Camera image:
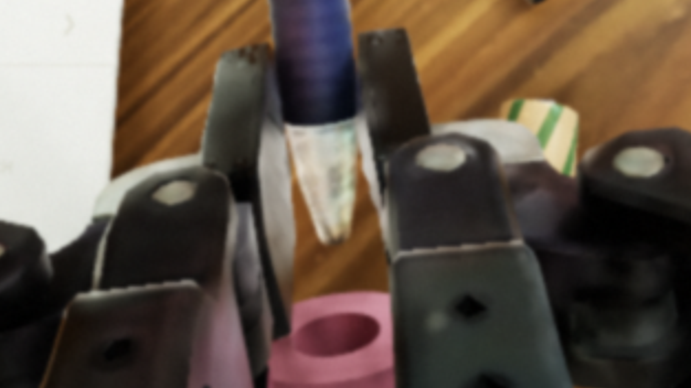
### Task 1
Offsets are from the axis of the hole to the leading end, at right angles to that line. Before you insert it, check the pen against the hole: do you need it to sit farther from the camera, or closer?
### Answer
Closer

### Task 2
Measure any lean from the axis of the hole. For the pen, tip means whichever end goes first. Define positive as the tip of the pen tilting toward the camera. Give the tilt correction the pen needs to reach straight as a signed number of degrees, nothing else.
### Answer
5

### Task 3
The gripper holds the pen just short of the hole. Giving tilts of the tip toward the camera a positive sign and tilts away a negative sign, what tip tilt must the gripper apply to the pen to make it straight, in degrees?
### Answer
+5°

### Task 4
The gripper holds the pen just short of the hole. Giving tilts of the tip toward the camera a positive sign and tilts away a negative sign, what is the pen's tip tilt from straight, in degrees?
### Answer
-5°

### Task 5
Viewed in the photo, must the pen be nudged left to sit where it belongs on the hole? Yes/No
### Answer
Yes
